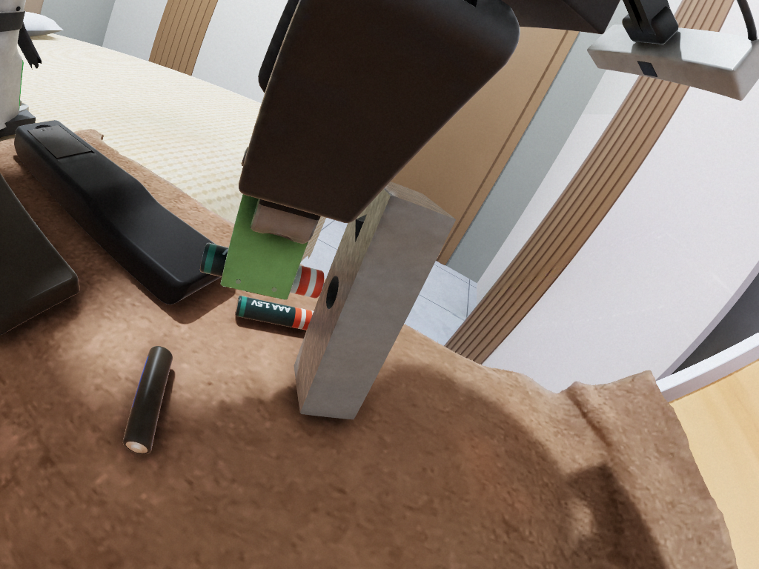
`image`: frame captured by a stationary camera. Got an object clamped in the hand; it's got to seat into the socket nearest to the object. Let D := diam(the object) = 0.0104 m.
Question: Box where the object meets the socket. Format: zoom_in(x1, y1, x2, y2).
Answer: zoom_in(280, 230, 380, 330)
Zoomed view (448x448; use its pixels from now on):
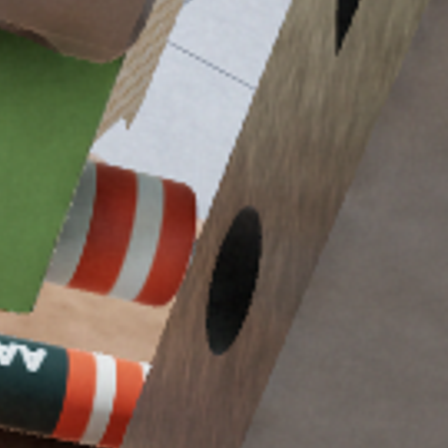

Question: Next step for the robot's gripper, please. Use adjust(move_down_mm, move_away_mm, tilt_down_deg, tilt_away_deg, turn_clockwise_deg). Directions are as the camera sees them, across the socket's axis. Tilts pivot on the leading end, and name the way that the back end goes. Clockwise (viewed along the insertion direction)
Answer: adjust(1.6, 1.1, 0, 0, 0)

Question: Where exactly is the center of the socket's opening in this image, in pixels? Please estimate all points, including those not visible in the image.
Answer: [232, 280]

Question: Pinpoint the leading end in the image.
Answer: [190, 249]

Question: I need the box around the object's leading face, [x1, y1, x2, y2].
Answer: [170, 189, 212, 311]

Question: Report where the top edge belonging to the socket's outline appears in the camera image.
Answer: [250, 205]

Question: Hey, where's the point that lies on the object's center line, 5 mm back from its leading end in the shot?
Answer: [132, 236]

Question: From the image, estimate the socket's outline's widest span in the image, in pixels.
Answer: 153 px

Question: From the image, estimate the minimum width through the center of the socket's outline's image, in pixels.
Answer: 45 px

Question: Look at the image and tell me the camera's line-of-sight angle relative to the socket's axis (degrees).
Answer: 73.1°

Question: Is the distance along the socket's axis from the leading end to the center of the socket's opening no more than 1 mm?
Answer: No

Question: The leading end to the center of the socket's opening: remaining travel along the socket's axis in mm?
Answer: 4.4 mm

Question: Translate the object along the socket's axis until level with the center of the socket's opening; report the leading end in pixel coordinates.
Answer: [241, 261]

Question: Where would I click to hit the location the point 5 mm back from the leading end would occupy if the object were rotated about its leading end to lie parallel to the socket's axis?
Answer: [132, 235]
